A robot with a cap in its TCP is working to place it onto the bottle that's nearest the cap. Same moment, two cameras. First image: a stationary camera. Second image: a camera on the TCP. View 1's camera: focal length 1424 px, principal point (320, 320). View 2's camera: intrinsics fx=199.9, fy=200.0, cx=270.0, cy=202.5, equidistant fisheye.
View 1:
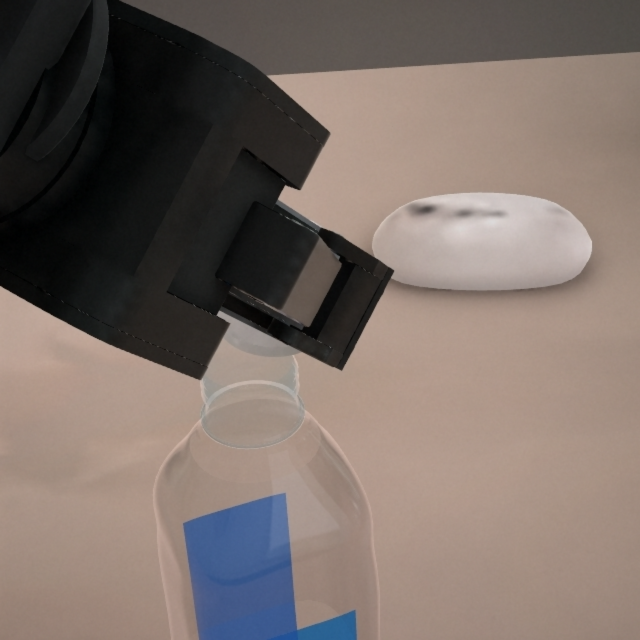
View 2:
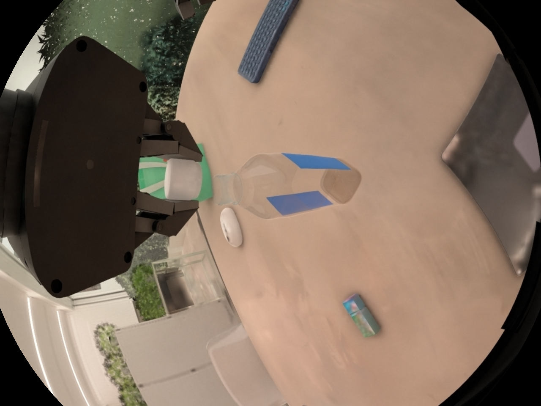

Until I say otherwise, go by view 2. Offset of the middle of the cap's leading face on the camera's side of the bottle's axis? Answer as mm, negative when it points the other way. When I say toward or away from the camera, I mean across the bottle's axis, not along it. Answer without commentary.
0.6
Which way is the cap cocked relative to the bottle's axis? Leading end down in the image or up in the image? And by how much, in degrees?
down, 8 deg
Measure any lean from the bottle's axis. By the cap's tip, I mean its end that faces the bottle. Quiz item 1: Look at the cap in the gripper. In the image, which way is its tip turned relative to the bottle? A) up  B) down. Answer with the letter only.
B
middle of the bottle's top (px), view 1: (248, 366)
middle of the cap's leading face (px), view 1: (270, 321)
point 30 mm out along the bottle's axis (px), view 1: (239, 273)
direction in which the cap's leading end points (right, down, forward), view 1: [-0.08, 0.78, 0.63]
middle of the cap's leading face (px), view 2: (196, 180)
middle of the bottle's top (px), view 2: (217, 190)
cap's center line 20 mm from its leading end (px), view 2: (172, 178)
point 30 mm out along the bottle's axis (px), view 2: (183, 193)
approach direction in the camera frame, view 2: [0.78, -0.12, 0.62]
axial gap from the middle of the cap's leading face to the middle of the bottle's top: 18.5 mm
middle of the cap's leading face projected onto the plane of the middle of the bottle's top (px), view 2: (217, 179)
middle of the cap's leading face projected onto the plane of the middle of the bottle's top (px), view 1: (275, 378)
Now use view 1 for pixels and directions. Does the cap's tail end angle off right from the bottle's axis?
yes
